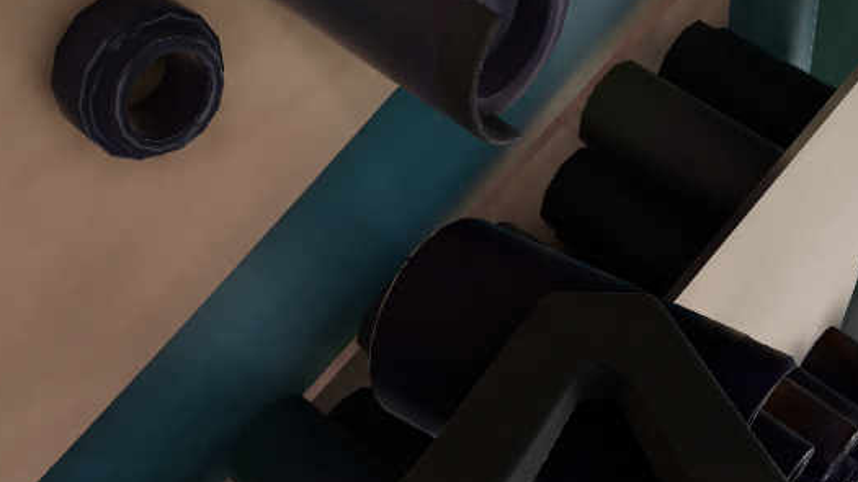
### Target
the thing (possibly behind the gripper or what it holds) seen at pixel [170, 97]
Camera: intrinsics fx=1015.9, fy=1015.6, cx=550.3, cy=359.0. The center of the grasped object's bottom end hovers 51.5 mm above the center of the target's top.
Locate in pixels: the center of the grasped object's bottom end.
[436, 316]

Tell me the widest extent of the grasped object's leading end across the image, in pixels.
214

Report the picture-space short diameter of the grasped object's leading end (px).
104

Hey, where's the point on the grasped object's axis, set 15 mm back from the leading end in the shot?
[523, 358]

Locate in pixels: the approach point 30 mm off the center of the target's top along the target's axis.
[307, 199]

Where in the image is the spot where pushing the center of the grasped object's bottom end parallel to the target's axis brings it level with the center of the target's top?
[203, 140]

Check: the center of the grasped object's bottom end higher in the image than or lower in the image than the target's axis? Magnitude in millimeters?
2.2 mm lower

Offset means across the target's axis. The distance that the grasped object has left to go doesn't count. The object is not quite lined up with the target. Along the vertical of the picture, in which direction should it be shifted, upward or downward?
Upward

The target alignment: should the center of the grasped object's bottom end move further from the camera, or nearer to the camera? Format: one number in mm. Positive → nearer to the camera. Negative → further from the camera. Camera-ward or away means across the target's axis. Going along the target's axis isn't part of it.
11.0

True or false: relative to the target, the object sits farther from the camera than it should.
True

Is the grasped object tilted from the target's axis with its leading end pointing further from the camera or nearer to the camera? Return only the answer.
Further

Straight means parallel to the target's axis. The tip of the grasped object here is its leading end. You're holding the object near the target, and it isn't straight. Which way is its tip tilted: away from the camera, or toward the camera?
away

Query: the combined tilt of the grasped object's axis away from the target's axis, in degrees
10.1
